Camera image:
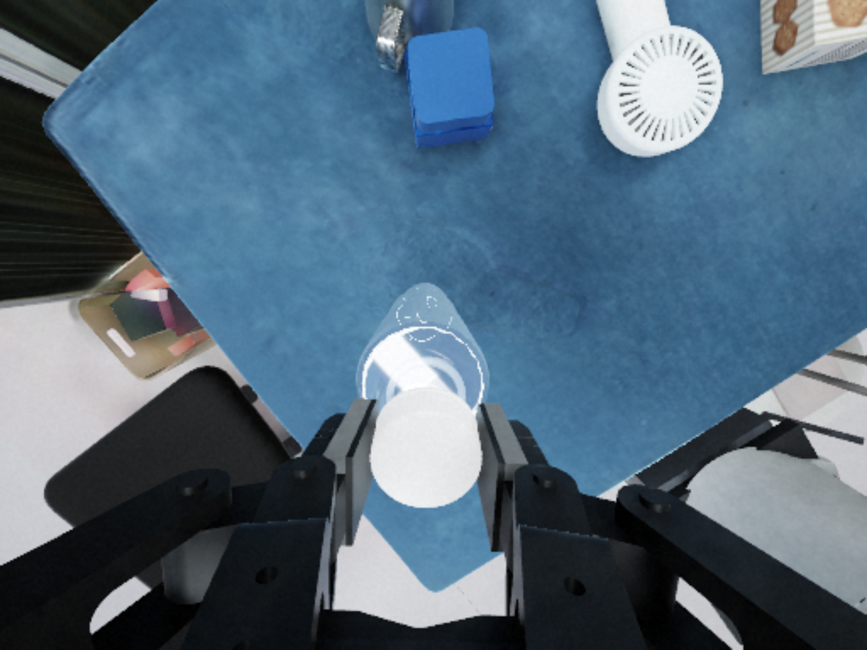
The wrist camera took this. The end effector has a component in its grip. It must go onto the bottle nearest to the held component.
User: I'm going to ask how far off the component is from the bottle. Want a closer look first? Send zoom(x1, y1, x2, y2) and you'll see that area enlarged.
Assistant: zoom(330, 350, 510, 530)
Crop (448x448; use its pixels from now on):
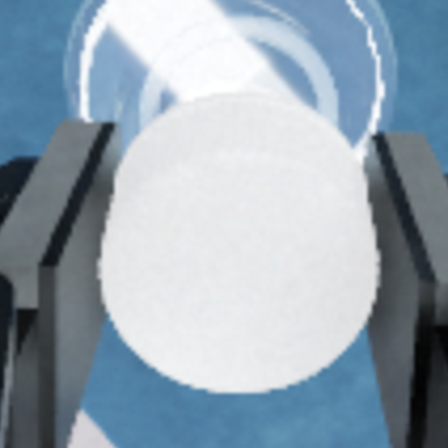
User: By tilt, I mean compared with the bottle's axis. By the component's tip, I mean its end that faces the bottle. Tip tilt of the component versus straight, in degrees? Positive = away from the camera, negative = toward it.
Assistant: -5°
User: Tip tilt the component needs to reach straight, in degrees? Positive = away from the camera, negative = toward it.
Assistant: +5°
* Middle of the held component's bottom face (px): (240, 207)
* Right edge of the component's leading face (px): (368, 208)
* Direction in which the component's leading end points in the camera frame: [-0.01, -0.27, 0.96]
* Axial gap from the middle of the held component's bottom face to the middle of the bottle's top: 30.6 mm
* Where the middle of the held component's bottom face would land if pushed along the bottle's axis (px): (241, 117)
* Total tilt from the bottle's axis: 5°
